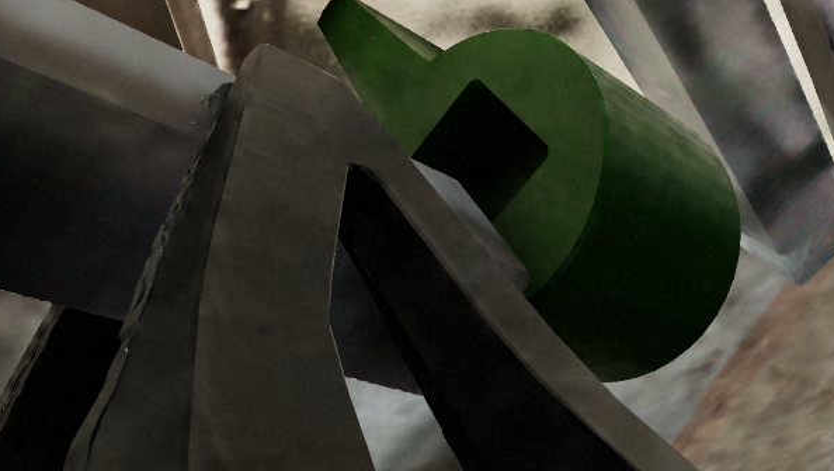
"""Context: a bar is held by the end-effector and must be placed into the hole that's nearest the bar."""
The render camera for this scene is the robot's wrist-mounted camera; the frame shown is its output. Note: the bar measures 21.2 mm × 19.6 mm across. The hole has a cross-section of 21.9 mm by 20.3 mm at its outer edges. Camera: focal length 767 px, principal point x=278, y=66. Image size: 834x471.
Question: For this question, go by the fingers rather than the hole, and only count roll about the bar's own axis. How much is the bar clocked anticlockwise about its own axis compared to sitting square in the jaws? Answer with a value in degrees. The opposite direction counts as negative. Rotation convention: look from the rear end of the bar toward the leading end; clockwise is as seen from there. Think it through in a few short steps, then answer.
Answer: Across its leading end, its midline runs from x=389, y=339 to x=490, y=223
Square in the fingers, that would run from x=382, y=321 to x=500, y=240
So it's rolled about 15° anticlockwise
Answer: 15
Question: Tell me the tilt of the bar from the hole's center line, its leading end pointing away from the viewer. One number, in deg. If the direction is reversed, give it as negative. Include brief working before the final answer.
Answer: If it were straight, the bar would be seen about 45° from end-on
It's seen about 44° from end-on
Its rear end leans 45 - 44 = 1° toward the viewer, so its leading end points away from the viewer
Answer: 1
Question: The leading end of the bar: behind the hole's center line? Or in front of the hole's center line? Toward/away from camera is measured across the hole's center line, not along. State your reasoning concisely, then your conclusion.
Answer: Leading end at x=438, y=282, hole at x=462, y=169
Gap along the axis ≈ 4.1 mm
Pushed straight in, it lands at x=459, y=291
Its miss has a component of 43.2 px toward the viewer
Scale that way ≈ 5.4 px/mm
Offset = 43.2 / 5.4 = 8.0 mm
Answer: in front
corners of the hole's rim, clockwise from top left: x=474, y=75, x=552, y=150, x=448, y=275, x=388, y=185
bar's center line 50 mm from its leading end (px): x=89, y=156
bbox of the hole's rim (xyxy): [388, 75, 552, 275]
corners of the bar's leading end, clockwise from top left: x=453, y=175, x=534, y=279, x=421, y=402, x=362, y=286
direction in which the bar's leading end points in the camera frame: [0.78, 0.38, 0.49]
